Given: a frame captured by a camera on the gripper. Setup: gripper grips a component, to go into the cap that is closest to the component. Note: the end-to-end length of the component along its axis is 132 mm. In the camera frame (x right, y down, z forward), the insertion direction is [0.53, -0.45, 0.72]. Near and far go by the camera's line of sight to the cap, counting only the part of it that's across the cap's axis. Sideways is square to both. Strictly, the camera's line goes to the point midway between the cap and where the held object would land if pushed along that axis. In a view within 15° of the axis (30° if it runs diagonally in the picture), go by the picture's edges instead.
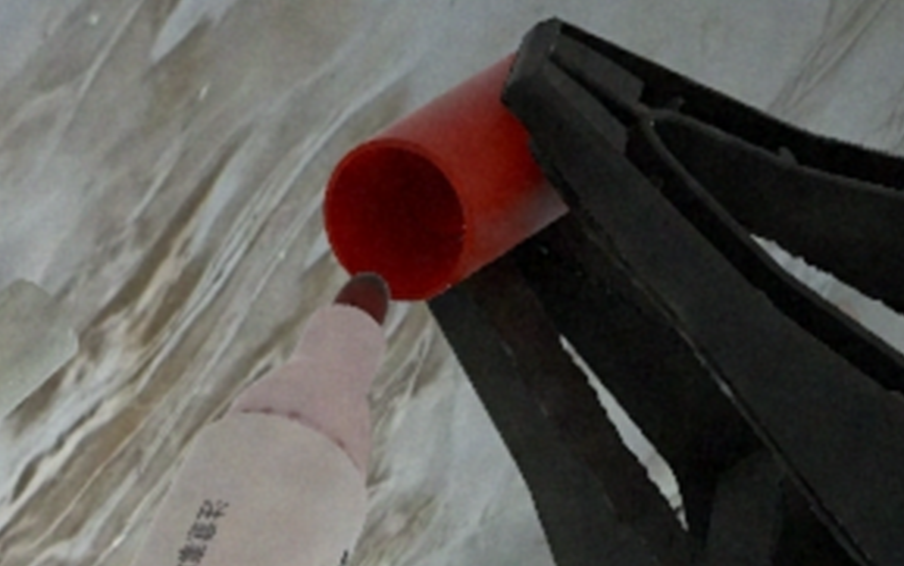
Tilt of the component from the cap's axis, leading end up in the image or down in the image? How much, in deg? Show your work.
Leading end at (374, 279)
30 mm back along its center line: (264, 512)
If it were straight, that would be at (199, 398)
The difference has a component of 132.8 px down in the image
At about 12.55 px/mm, that's 132.8 / 12.55 = 10.6 mm
Its back end leans asin(10.6 / 30) = 21° that way, so its leading end points up in the image
So: up, 21 degrees
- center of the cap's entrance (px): (395, 222)
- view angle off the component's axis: 43 degrees
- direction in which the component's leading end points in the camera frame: [0.35, -0.74, 0.57]
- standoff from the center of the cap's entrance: 9.5 mm
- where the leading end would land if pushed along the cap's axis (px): (421, 247)
